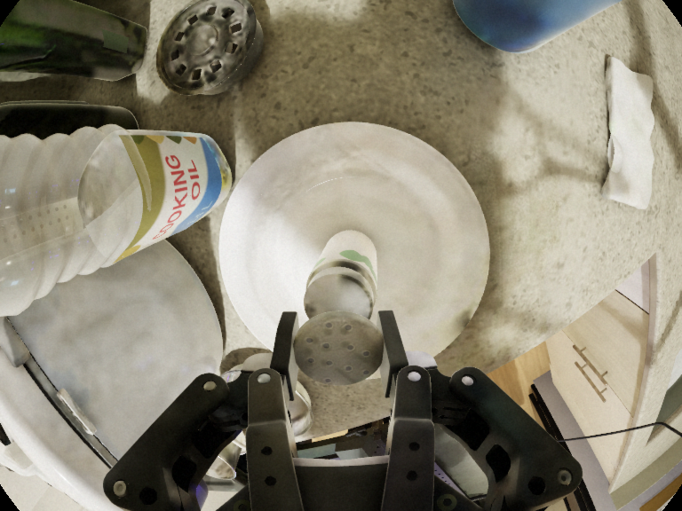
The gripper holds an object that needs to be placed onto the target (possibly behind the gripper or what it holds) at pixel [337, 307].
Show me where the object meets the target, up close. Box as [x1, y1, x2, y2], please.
[280, 200, 490, 410]
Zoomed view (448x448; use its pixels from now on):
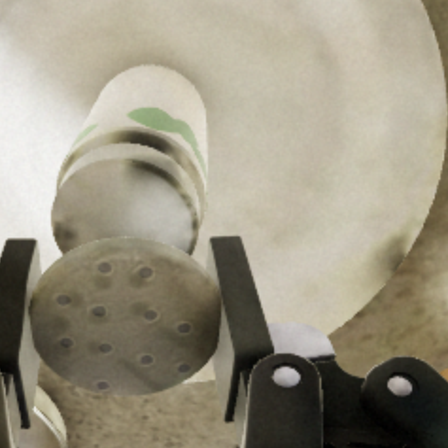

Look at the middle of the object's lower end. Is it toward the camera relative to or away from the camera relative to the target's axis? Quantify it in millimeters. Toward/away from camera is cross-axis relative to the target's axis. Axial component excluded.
Toward, 5.7 mm

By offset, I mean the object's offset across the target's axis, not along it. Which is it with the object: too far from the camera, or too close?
Too close to the camera, 5.7 mm.

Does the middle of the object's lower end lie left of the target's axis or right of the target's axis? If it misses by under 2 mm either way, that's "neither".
Right

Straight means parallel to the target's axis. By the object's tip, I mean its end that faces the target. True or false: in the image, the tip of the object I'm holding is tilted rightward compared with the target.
False

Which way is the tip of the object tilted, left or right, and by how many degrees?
Left, 7.2 degrees

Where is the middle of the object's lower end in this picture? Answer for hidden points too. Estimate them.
[126, 315]

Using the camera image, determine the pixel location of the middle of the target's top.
[123, 229]

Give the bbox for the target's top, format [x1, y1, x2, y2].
[49, 160, 198, 290]

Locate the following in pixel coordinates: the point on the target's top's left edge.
[49, 212]

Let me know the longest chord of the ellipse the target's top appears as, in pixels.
150 px

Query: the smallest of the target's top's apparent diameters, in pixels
129 px

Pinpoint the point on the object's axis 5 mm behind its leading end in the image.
[126, 331]

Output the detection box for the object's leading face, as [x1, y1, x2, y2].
[30, 234, 221, 382]

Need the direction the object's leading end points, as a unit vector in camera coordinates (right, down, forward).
[-0.01, -0.34, 0.94]

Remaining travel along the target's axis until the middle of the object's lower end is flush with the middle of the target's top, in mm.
44.3 mm

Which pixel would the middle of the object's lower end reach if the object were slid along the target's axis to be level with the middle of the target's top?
[145, 215]

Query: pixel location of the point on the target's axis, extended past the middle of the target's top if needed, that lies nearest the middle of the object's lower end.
[97, 331]
